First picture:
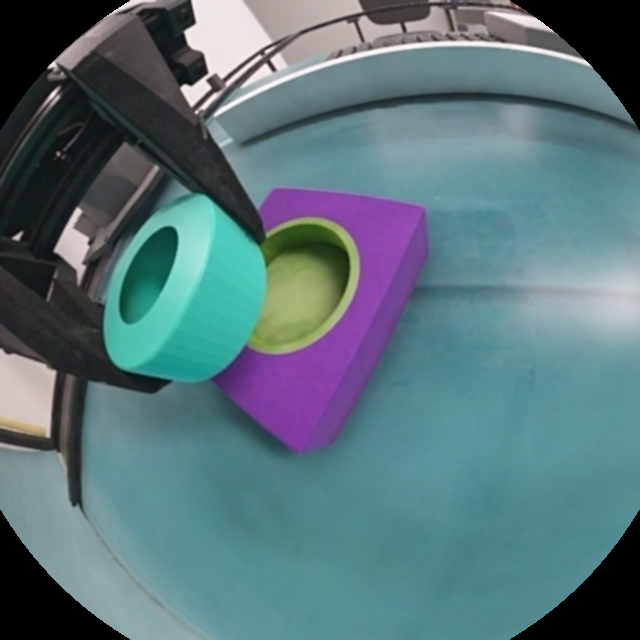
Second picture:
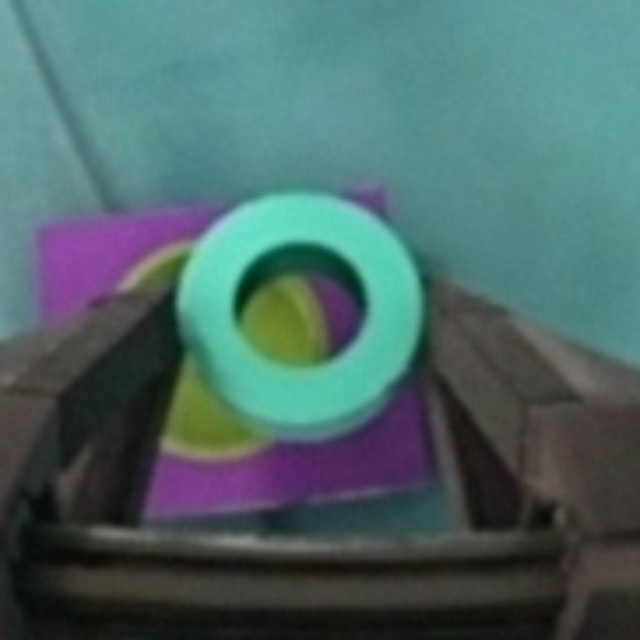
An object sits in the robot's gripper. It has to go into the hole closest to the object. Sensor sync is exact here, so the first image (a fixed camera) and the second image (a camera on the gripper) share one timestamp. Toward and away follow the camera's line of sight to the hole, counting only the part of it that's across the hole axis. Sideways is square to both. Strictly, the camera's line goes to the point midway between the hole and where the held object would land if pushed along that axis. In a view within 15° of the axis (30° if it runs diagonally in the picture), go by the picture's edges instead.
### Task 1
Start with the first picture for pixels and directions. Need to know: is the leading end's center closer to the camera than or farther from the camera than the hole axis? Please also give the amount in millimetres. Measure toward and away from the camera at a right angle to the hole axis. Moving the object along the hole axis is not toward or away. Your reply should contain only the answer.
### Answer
2 mm farther

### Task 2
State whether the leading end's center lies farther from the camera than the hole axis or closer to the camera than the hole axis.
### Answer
farther
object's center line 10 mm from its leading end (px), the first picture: [173, 287]
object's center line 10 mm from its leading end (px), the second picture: [300, 318]
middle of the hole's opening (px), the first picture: [284, 278]
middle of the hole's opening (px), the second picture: [211, 346]
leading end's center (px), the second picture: [301, 332]

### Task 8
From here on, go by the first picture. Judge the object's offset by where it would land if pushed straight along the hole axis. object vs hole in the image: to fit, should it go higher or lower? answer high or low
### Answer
high

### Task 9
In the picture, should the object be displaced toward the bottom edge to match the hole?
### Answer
No
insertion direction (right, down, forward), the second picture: [-0.01, 0.45, 0.89]
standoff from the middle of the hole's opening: 21 mm
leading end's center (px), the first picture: [200, 301]
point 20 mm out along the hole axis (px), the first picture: [247, 245]
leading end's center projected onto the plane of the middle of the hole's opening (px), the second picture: [301, 353]
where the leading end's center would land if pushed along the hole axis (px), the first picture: [248, 325]
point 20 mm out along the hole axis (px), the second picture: [201, 325]

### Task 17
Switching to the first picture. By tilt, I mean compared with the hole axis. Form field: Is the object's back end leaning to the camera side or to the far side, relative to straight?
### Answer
The back end leans 3.5° to the camera side.

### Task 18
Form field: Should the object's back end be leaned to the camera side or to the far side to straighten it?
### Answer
The back end should be leaned 3.5° to the far side.
